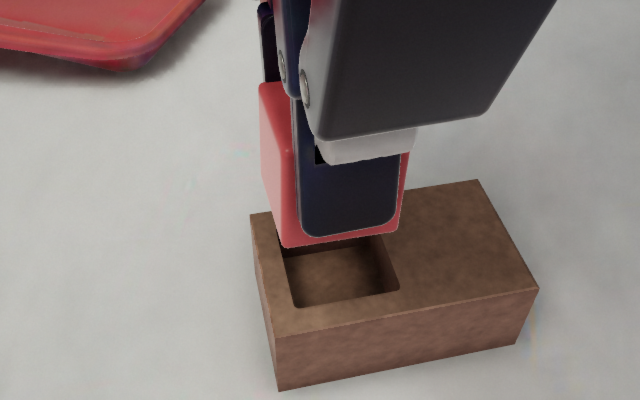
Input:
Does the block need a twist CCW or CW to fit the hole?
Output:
It needs a 2° twist CW.
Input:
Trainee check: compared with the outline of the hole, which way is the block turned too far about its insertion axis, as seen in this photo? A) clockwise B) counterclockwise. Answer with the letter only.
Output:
B
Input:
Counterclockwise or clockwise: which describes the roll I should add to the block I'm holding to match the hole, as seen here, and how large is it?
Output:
Clockwise, 2°.
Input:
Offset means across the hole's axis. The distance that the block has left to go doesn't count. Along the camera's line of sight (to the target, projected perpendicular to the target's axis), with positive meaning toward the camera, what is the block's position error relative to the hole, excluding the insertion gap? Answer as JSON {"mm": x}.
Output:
{"mm": 1.8}
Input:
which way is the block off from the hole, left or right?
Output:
left
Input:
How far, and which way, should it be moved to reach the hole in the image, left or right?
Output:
3.2 mm right
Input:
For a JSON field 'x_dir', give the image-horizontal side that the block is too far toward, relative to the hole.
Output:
left
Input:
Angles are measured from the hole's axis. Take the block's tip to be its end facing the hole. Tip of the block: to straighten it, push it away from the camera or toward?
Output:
Away
